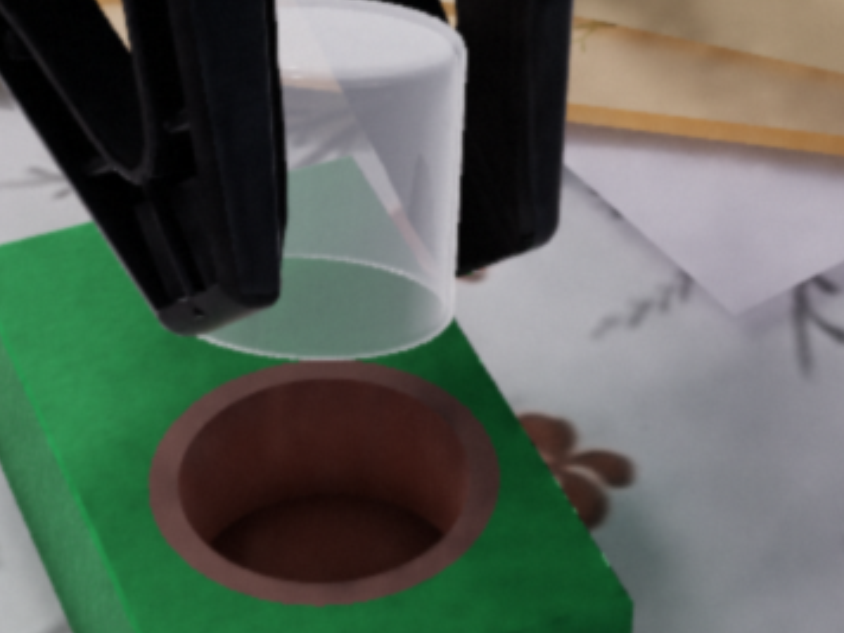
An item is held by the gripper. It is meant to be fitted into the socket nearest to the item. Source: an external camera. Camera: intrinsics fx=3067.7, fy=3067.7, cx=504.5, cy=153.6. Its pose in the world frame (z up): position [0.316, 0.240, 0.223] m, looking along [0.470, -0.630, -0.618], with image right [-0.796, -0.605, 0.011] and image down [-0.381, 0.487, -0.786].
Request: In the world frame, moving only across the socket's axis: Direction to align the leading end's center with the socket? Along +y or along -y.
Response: +y
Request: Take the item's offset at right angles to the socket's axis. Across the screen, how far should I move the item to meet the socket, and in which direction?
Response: 1 mm to the right
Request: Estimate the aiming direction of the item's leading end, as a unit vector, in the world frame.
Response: [-0.16, 0.31, -0.94]
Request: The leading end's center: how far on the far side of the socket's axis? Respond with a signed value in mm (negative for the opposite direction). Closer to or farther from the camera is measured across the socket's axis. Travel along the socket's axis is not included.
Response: 2
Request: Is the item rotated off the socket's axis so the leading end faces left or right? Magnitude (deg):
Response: 5° left
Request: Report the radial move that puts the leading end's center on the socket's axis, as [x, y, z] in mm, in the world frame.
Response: [-2.1, 0.8, 0.0]
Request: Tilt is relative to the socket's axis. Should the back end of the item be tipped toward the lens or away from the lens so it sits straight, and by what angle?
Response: Toward the lens, 20°
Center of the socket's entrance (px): (324, 477)
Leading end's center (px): (306, 305)
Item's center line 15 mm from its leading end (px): (315, 144)
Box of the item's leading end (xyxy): [159, 254, 451, 360]
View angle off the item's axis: 69°
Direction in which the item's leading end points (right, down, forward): [-0.07, 0.95, 0.31]
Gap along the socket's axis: 19 mm
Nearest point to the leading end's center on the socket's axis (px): (318, 319)
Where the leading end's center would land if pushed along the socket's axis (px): (312, 462)
